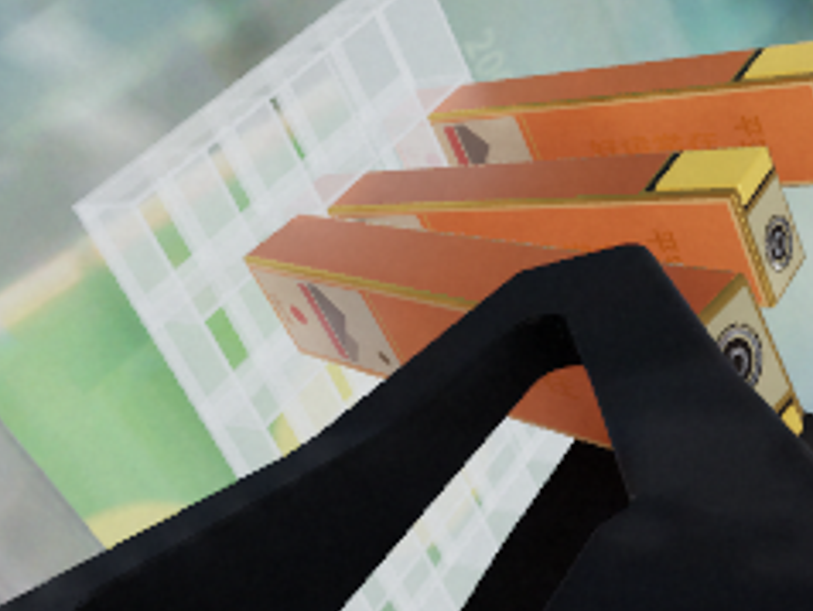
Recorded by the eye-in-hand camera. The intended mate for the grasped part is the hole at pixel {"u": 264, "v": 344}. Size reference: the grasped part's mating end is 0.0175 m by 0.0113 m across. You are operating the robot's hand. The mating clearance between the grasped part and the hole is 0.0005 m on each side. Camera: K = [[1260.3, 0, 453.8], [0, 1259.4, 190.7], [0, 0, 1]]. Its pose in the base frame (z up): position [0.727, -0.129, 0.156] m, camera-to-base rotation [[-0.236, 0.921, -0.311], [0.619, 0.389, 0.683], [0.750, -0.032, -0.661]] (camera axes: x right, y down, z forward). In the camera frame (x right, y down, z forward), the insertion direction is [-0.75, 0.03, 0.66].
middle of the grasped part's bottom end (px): (299, 283)
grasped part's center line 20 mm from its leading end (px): (376, 300)
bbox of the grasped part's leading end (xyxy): [239, 210, 355, 355]
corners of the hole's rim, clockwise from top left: (205, 321), (265, 266), (319, 365), (264, 423)
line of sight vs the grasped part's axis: 30.7°
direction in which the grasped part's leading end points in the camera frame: [-0.60, -0.05, 0.80]
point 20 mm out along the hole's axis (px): (361, 352)
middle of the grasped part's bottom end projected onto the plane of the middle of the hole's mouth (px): (272, 282)
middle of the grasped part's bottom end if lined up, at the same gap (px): (291, 346)
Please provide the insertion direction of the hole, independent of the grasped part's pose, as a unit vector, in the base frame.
[0.00, 0.00, -1.00]
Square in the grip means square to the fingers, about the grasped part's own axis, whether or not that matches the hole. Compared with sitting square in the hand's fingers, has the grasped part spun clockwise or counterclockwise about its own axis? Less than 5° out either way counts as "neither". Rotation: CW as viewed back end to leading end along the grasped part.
neither
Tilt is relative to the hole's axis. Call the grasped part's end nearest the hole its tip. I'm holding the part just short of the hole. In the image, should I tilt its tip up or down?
Down
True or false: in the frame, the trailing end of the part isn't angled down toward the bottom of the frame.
False
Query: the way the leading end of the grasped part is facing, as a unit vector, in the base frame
[-0.16, 0.15, -0.98]
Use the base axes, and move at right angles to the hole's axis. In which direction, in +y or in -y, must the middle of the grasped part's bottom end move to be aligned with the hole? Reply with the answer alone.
+y
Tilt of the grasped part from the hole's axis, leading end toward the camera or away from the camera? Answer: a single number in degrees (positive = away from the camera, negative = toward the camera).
+11.1
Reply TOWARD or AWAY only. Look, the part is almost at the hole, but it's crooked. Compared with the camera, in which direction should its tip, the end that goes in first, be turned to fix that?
TOWARD
